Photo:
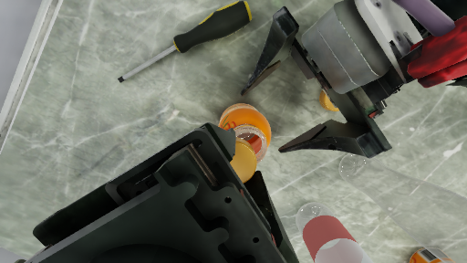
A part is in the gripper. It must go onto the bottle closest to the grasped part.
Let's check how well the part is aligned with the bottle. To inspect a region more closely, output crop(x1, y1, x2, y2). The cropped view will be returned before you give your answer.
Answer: crop(190, 110, 290, 210)
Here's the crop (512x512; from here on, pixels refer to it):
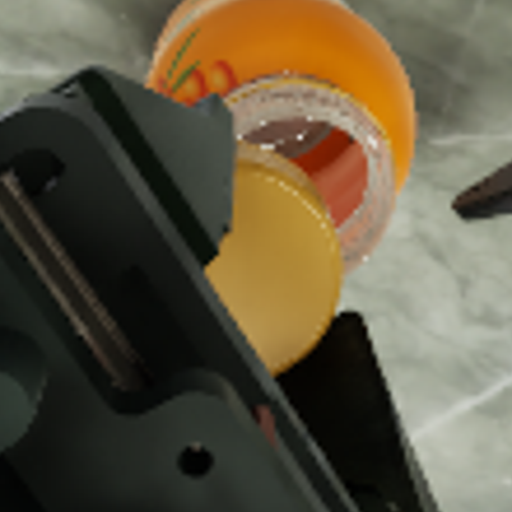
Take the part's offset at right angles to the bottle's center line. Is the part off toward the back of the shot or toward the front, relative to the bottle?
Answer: Toward the back
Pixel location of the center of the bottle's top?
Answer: (296, 202)
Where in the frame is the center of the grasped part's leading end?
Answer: (220, 251)
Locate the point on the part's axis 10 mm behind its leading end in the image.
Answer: (222, 272)
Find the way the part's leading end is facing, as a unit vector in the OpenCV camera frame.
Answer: [-0.05, -0.20, 0.98]
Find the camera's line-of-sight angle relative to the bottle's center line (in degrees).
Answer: 20 degrees
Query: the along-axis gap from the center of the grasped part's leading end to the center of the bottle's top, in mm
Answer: 4.6 mm
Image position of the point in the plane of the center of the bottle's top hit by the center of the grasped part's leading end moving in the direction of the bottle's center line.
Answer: (219, 241)
